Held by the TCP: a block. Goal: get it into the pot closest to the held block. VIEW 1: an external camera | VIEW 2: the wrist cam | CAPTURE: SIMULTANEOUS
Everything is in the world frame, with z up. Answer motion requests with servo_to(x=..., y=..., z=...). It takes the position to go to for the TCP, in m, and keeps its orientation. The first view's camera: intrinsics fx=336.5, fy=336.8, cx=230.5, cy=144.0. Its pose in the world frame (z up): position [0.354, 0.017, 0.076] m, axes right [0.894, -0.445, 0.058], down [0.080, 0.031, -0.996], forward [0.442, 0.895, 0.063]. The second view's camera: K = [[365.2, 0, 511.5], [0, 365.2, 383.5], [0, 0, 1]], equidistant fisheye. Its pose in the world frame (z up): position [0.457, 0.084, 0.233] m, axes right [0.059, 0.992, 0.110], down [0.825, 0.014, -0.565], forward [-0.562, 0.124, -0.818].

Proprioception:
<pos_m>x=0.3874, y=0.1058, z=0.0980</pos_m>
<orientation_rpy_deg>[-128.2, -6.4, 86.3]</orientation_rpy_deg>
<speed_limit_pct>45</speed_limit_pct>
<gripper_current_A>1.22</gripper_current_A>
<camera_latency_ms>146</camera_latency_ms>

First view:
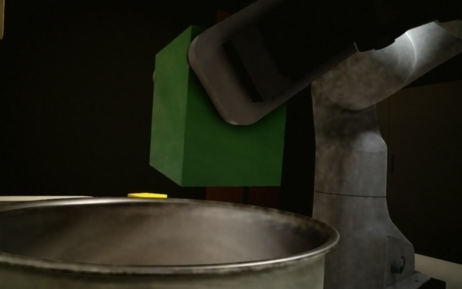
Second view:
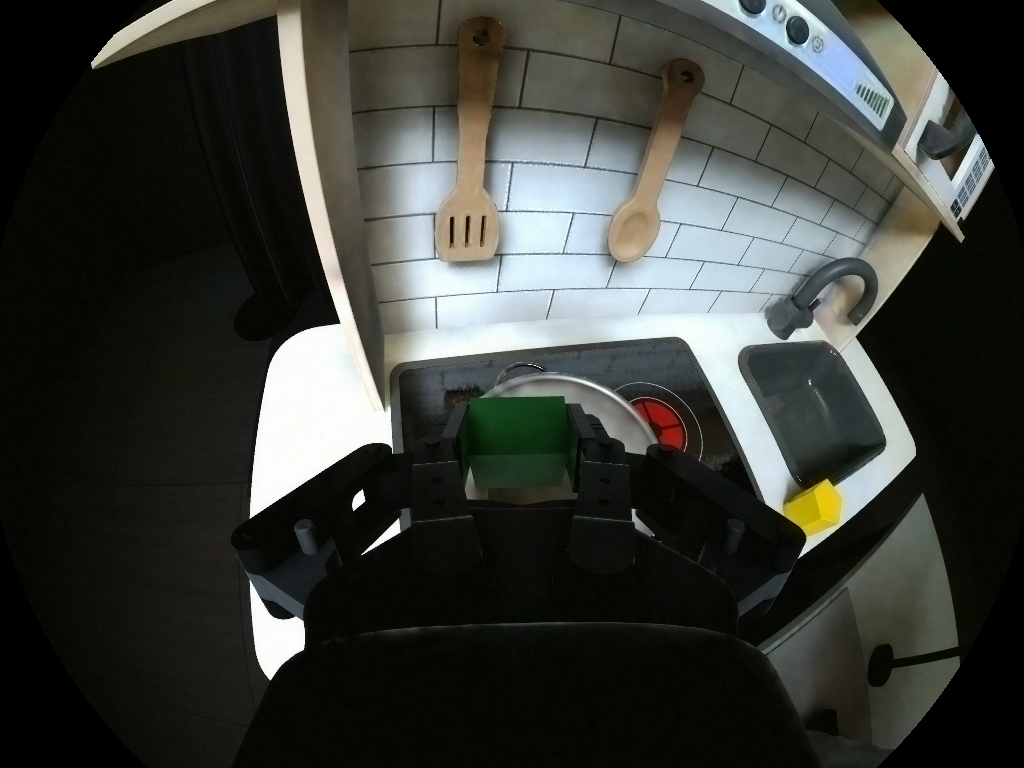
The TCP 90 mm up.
servo_to(x=0.3874, y=0.1058, z=0.1880)
